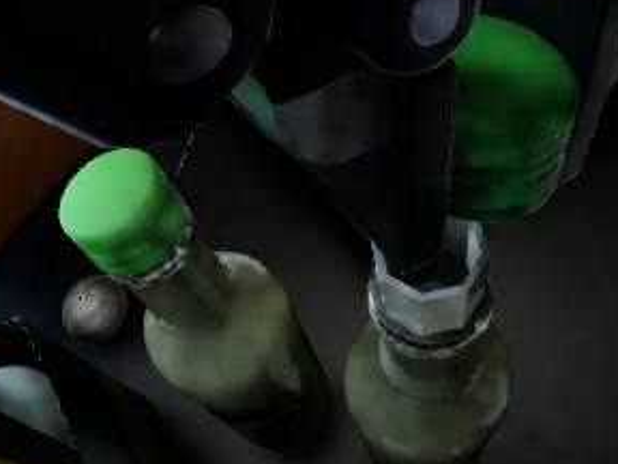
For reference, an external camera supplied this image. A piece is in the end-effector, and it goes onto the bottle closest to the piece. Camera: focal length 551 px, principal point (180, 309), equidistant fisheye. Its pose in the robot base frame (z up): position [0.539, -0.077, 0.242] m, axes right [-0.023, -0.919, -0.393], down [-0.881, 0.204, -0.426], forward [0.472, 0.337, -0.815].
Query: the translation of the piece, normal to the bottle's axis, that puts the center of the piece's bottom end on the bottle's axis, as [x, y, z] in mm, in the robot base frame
[-2.8, 7.9, 0.0]
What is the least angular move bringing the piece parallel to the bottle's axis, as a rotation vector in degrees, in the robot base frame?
[-6, -1, 0]
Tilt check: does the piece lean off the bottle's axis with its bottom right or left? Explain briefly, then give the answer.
Bottom at (472, 157)
10 mm back along its center line: (479, 106)
If it were straight, that would be at (473, 108)
The difference has a component of 6.5 px right
At about 7.35 px/mm, that's 6.5 / 7.35 = 0.9 mm
Its rear end leans asin(0.9 / 10) = 5° that way, so its bottom points left
Answer: left
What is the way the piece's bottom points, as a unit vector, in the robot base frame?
[-0.02, 0.10, -1.00]
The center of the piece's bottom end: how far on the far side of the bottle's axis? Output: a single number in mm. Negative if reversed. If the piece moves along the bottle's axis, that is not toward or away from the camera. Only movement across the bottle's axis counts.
5.1
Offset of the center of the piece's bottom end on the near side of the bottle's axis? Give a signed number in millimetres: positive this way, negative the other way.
-5.1
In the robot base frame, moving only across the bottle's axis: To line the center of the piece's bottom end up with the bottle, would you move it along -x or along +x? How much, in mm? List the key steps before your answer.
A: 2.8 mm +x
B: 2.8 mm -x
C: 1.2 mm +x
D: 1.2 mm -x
Move right ≈ -6.7 mm, along [-0.30, -0.95, 0.00]
Move to the far side ≈ -5.1 mm, along [0.95, -0.30, 0.00]
x: -6.7 × -0.3 + -5.1 × 0.95 = -2.8 mm
Answer: B
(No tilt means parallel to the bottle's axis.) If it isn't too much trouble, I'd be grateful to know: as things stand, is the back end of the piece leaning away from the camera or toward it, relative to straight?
Away
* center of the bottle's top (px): (429, 246)
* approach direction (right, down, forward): [0.39, 0.43, 0.81]
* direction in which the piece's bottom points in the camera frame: [0.30, 0.46, 0.84]
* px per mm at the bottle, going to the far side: 5.1
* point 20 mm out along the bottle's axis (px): (426, 170)
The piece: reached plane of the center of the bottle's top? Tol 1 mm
no
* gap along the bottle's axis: 17.0 mm
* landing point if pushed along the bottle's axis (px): (469, 223)
